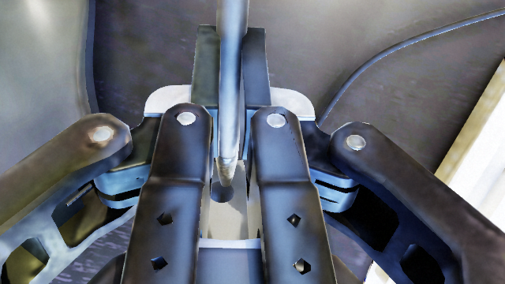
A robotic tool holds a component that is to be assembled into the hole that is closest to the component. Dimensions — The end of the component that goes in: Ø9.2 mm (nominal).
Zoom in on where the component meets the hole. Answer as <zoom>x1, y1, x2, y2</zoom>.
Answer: <zoom>190, 120, 290, 220</zoom>
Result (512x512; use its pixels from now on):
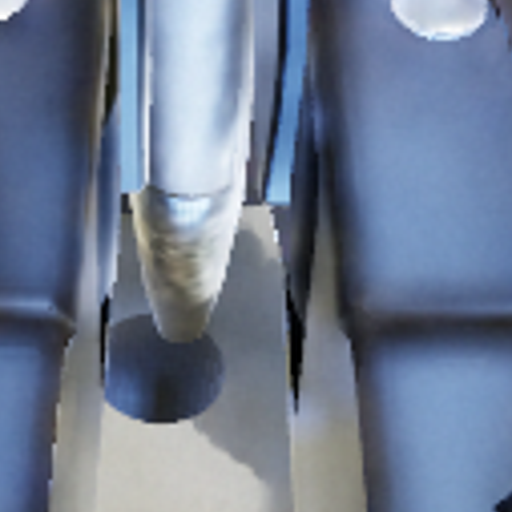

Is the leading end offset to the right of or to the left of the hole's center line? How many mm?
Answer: right, 1.3 mm

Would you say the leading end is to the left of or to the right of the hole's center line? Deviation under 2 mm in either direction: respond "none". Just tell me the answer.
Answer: none

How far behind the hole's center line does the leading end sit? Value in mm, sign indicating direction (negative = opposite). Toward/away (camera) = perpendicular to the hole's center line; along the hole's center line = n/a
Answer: 4.3

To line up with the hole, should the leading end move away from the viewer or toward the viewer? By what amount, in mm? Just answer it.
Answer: toward, 4.3 mm

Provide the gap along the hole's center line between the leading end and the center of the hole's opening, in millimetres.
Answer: 0.5 mm

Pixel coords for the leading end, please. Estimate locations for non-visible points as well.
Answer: (181, 325)

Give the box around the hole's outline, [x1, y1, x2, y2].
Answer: [90, 313, 225, 423]

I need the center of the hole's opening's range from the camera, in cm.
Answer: 18.7 cm

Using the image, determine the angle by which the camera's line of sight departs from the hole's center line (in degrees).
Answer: 37°

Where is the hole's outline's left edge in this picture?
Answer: (90, 356)

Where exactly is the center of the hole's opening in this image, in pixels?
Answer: (158, 367)

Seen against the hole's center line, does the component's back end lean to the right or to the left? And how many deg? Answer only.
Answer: left, 4°

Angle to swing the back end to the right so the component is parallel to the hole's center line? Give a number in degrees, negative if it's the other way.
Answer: 4

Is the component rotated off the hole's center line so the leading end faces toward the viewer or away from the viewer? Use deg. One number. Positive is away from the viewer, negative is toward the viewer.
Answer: 1

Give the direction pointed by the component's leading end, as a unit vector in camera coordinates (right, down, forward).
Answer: [-0.07, 0.68, 0.73]

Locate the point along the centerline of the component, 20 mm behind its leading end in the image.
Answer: (187, 166)

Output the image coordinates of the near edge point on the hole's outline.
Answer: (148, 423)

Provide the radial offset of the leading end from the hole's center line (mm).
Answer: 4.5 mm
